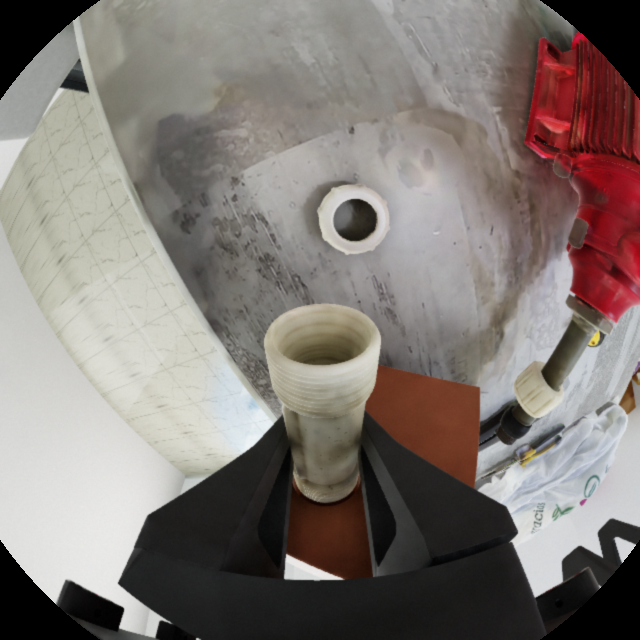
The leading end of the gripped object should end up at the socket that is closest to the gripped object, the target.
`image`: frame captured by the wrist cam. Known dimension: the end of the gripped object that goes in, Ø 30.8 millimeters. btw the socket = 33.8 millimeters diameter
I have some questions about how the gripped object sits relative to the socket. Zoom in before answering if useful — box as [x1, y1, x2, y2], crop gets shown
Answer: [210, 240, 540, 570]
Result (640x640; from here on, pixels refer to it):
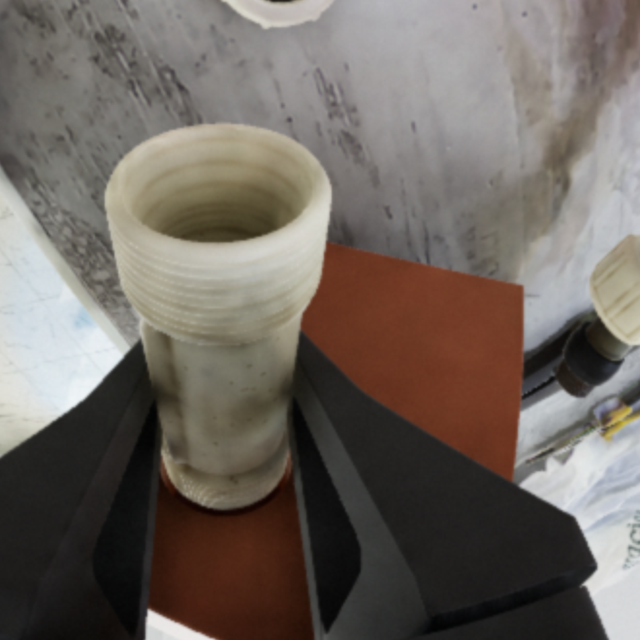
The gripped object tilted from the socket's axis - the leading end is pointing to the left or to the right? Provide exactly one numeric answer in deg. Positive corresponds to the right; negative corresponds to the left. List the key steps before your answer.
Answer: Leading end at (225, 456)
50 mm back along its center line: (222, 343)
If it were straight, that would be at (218, 330)
The difference has a component of 3.3 px to the right
At about 5.5 px/mm, that's 3.3 / 5.5 = 0.6 mm
Its tail end leans asin(0.6 / 50) = 1° that way, so its leading end points to the left
Final answer: -1
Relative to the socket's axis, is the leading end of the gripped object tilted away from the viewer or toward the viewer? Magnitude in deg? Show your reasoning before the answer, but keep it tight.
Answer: Leading end at (225, 456)
50 mm back along its center line: (222, 343)
If it were straight, that would be at (218, 330)
The difference has a component of 12.7 px toward the viewer
At about 4.06 px/mm, that's 12.7 / 4.06 = 3.1 mm
Its tail end leans asin(3.1 / 50) = 4° that way, so its leading end points away from the viewer
Final answer: Away, 4°
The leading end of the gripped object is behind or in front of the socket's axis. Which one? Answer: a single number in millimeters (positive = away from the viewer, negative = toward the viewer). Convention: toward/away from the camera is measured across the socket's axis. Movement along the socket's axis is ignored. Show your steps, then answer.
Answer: Leading end at (225, 456), socket at (225, 457)
Gap along the axis ≈ 1.0 mm
Pushed straight in, it lands at (225, 458)
Its miss has a component of 0.5 px toward the viewer
Scale that way ≈ 3.29 px/mm
Offset = 0.5 / 3.29 = 0.2 mm
Final answer: -0.2
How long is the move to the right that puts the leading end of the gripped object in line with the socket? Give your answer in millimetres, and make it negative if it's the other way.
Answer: -0.1
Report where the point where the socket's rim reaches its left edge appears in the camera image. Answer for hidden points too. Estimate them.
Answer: (159, 459)
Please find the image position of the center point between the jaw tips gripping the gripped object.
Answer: (223, 352)
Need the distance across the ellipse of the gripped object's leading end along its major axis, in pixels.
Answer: 121 px
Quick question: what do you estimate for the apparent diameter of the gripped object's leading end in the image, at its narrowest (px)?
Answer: 104 px
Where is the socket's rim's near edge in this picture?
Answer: (228, 516)
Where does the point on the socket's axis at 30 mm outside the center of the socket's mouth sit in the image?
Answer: (221, 394)
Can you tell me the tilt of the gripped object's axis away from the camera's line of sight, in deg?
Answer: 24°
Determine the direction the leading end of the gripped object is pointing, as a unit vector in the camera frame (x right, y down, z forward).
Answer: [0.03, 0.84, 0.54]
